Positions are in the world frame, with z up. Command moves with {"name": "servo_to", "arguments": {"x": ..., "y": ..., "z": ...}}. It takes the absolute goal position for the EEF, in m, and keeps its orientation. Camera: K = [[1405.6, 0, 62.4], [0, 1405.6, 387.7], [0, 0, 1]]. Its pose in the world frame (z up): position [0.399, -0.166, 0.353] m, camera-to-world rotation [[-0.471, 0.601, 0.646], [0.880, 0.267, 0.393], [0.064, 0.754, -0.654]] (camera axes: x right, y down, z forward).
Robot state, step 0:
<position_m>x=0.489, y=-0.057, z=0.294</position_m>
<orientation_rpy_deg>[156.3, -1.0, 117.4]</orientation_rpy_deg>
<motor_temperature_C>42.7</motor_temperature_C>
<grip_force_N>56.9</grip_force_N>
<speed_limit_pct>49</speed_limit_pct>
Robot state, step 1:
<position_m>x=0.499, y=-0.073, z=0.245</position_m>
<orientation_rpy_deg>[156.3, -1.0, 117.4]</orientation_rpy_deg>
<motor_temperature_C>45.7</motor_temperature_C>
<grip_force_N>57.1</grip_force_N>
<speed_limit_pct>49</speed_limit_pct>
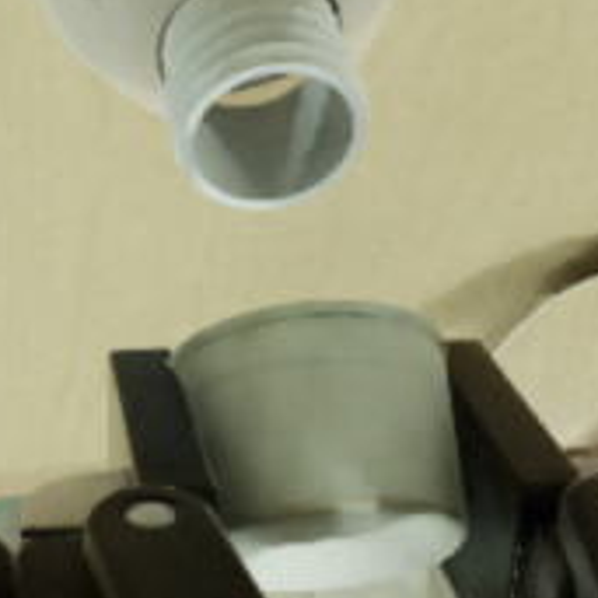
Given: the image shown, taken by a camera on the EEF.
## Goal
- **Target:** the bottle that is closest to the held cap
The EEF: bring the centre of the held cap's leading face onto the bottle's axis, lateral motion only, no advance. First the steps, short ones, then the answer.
Now at x=0.499, y=-0.073, z=0.245
Move by x=-0.002, y=0.002, z=0.000
x: 0.499 - 0.002 = 0.497
y: -0.073 + 0.002 = -0.071
z: 0.245 + 0.000 = 0.245
Answer: {"name": "servo_to", "arguments": {"x": 0.497, "y": -0.071, "z": 0.245}}

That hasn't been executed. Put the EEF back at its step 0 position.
{"name": "servo_to", "arguments": {"x": 0.489, "y": -0.057, "z": 0.294}}
